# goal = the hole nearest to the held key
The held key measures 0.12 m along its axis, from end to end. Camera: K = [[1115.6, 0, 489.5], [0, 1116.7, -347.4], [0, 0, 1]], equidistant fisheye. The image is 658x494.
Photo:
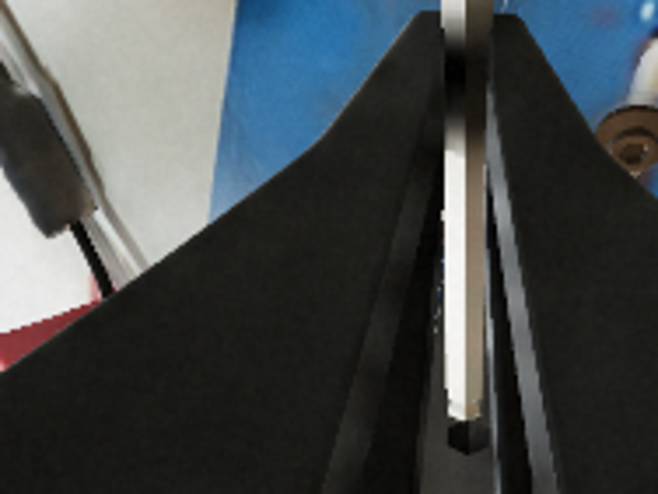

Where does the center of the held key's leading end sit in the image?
[465, 410]
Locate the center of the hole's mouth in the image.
[468, 437]
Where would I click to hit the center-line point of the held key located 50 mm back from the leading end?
[465, 232]
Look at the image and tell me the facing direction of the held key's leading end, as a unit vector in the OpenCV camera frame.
[-0.02, 0.90, 0.43]
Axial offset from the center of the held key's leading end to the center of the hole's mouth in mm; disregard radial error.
9.0 mm
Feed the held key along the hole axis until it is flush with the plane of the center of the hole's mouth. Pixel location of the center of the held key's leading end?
[464, 441]
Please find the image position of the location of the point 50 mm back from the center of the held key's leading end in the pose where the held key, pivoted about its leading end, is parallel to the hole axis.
[467, 186]
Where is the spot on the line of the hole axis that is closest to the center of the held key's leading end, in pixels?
[468, 407]
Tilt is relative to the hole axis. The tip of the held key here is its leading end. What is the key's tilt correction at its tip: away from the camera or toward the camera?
The tip needs 9° toward the camera.
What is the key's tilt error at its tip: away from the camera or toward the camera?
The tip is off by 9° away from the camera.
